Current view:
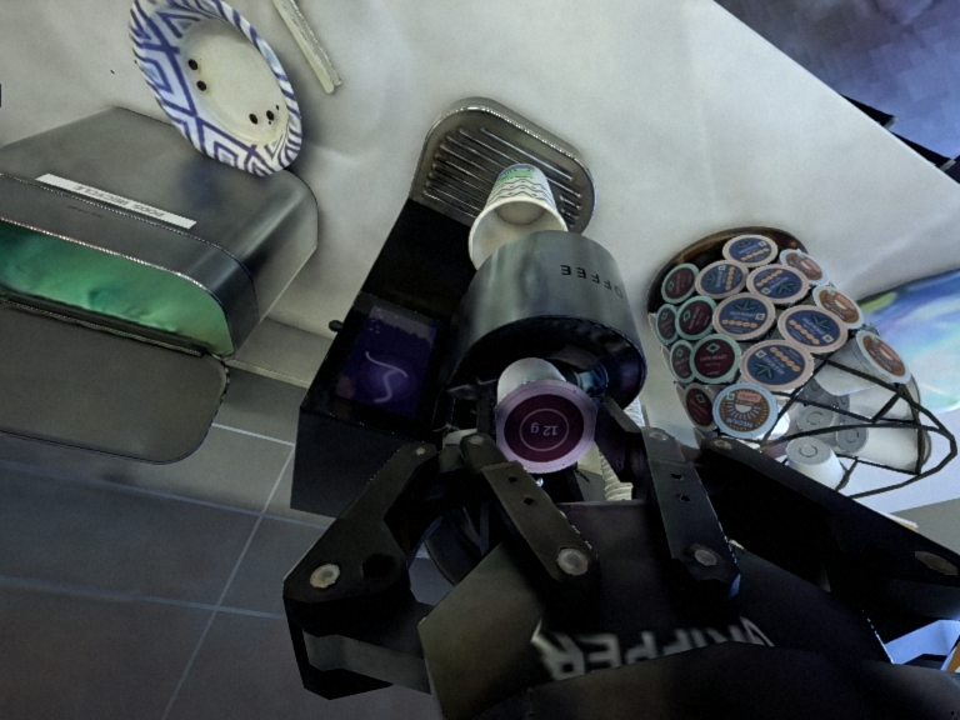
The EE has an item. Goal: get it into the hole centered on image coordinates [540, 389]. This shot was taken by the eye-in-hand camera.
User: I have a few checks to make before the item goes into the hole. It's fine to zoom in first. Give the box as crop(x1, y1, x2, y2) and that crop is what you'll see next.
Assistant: crop(400, 270, 660, 530)
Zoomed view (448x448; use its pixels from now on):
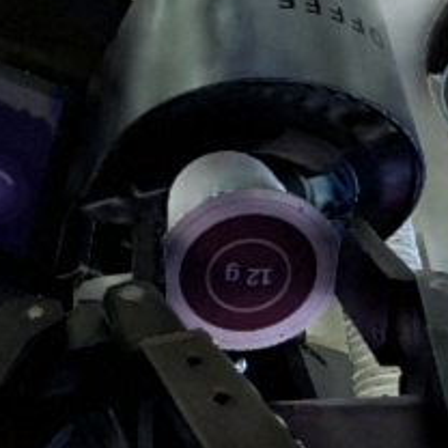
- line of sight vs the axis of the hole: 53.1 degrees
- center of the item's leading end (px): (223, 201)
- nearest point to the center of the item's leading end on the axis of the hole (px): (243, 245)
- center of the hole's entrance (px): (242, 205)
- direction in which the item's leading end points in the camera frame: [-0.02, -0.38, 0.93]
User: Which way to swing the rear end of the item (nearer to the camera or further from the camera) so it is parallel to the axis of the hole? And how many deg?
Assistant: further, 25.8 degrees
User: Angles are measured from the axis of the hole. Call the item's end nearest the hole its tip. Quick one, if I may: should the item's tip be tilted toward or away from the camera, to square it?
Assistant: Toward
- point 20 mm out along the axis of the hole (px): (244, 249)
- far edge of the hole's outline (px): (242, 244)
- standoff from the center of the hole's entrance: 18.3 mm
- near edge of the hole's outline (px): (242, 158)
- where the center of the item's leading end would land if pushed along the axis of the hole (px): (223, 160)
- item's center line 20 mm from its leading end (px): (233, 230)
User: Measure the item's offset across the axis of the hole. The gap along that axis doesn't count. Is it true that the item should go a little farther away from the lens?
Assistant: Yes
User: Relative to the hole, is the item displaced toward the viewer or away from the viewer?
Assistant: Toward the viewer
